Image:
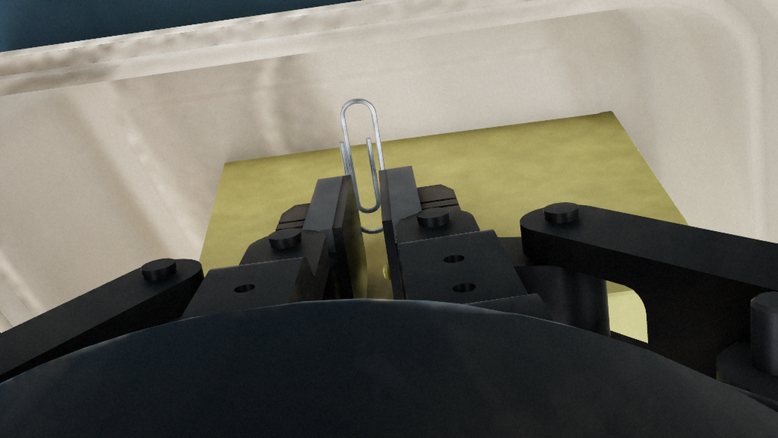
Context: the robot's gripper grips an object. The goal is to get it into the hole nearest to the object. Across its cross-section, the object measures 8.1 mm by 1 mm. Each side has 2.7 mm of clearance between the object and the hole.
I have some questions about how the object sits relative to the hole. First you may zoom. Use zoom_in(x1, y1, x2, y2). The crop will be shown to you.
zoom_in(220, 50, 490, 320)
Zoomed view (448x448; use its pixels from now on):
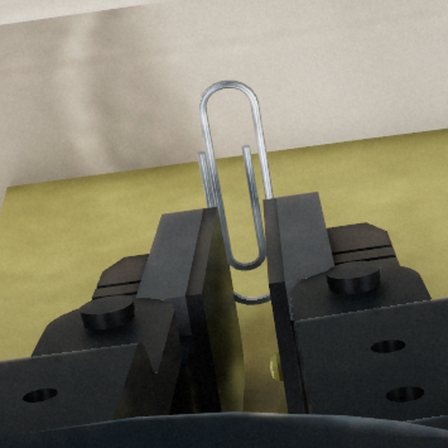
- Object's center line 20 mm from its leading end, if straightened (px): (234, 159)
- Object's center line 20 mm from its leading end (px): (233, 160)
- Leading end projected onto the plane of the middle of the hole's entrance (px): (266, 358)
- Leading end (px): (257, 304)
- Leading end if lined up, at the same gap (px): (316, 305)
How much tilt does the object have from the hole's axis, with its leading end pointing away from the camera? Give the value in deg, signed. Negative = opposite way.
1
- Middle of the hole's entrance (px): (323, 360)
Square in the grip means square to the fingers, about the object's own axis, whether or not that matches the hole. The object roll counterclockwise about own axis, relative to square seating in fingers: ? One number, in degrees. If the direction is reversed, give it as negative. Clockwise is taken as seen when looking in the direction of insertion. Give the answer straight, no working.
0
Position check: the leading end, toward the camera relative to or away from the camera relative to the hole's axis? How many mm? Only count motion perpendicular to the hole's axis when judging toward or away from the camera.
2.3 mm away
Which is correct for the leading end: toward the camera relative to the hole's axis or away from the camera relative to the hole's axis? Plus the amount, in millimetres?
2.3 mm away
